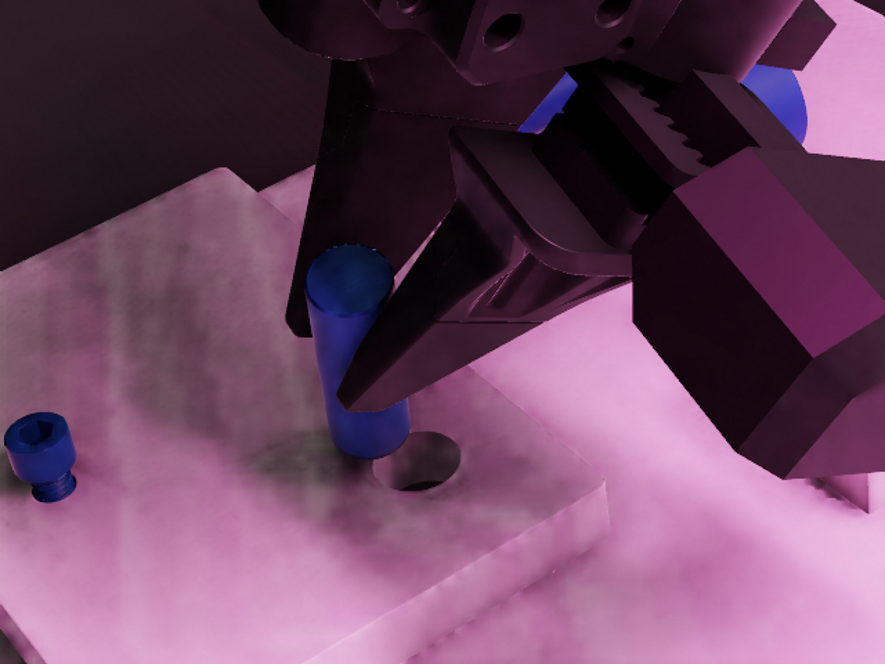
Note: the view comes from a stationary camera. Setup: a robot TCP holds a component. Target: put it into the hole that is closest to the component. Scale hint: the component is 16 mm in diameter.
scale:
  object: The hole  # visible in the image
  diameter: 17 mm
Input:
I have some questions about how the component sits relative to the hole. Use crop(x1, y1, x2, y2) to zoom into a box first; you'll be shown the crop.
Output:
crop(90, 220, 520, 650)
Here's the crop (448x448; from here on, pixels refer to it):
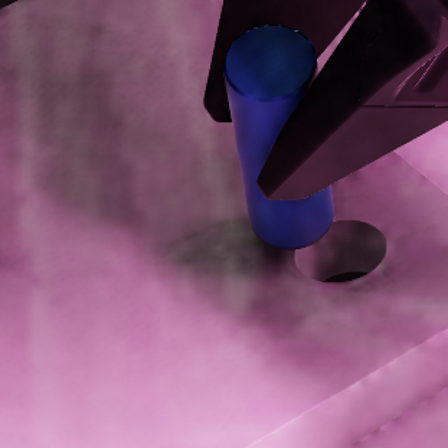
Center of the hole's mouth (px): [340, 250]
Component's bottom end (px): [291, 214]
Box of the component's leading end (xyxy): [249, 178, 333, 251]
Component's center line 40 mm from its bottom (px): [274, 93]
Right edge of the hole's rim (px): [385, 241]
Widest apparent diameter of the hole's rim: 91 px
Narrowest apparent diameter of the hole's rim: 60 px
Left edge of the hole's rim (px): [295, 259]
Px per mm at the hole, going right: 5.3
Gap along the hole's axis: 6.4 mm
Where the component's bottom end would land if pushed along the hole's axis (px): [296, 239]
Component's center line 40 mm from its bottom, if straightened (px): [256, 45]
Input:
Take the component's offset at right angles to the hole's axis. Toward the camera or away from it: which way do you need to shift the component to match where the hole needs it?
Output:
Toward
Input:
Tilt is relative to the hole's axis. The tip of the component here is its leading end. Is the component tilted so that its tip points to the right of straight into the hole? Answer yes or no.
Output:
no
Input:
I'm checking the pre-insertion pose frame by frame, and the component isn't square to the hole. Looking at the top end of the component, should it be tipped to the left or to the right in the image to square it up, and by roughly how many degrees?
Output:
To the left, about 2°
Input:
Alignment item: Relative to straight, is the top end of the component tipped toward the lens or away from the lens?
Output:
The top end is tipped 18° toward the lens.
